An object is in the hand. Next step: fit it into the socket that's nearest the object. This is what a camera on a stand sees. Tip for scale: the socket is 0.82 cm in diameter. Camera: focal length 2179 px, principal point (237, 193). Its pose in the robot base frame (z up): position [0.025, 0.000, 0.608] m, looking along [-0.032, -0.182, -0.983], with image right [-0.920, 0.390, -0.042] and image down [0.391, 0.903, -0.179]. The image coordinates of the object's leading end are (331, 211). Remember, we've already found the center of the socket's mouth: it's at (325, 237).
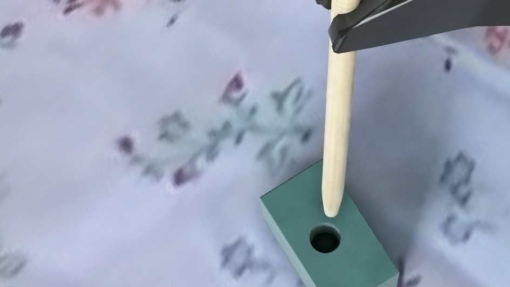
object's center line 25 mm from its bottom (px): (332, 187)
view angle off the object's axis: 14.0 degrees
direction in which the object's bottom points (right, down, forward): [0.02, 0.25, 0.97]
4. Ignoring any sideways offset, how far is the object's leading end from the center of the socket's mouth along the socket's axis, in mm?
Unclear from nearly end-on: about 0 to 30 mm. A look from the side would help.
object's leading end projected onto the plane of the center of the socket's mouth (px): (331, 215)
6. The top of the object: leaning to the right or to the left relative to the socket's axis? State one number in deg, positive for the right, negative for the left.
1.0
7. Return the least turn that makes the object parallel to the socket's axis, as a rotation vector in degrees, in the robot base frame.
[-3, 3, 0]
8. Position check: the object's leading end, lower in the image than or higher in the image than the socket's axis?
higher
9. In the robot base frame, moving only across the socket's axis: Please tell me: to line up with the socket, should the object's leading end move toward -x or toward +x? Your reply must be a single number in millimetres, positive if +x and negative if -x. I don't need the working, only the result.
3.9
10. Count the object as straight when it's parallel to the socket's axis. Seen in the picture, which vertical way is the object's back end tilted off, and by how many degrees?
Up, 4.1°
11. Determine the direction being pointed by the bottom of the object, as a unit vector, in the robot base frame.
[0.04, 0.06, -1.00]
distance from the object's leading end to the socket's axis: 6.3 mm
